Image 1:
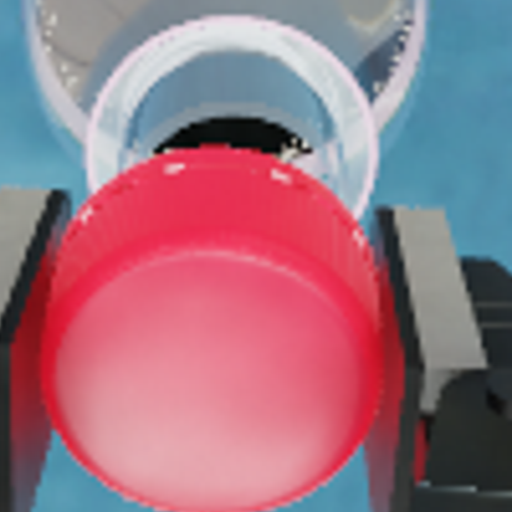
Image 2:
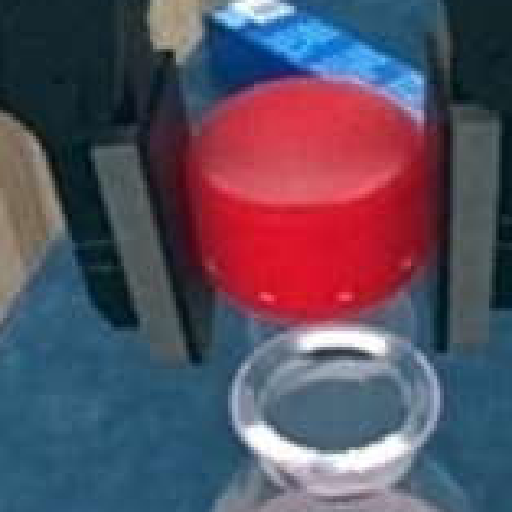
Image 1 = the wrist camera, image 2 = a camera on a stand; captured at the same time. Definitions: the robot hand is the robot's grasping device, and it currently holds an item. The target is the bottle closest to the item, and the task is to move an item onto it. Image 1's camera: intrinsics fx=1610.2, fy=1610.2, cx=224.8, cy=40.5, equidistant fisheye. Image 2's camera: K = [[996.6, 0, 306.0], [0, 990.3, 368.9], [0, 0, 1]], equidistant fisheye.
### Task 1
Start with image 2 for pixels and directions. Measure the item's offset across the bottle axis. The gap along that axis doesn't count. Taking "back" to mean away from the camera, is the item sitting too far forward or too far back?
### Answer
too far forward
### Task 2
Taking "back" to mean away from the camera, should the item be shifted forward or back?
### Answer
back
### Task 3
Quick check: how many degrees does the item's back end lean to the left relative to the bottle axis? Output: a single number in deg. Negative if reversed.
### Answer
1.4
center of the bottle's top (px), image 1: (233, 213)
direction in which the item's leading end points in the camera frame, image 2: [0.07, 0.64, 0.77]
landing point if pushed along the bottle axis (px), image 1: (215, 226)
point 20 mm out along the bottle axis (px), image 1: (236, 296)
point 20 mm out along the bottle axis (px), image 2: (327, 209)
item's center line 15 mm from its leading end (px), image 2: (305, 149)
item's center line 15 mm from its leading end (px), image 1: (211, 378)
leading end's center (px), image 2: (314, 237)
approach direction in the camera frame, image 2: [0.05, 0.69, 0.72]
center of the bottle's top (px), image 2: (332, 318)
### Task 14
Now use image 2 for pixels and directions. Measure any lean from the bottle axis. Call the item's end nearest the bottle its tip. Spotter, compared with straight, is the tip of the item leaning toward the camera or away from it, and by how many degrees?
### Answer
Away from the camera, 4.2°
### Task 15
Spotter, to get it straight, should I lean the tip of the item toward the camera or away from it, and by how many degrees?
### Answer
Toward the camera, 4.2°
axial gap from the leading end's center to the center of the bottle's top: 1.64 cm
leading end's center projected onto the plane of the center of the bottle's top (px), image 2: (319, 325)
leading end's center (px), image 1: (215, 293)
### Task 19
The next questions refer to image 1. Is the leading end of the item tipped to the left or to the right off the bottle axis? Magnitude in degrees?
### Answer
right, 1.5°
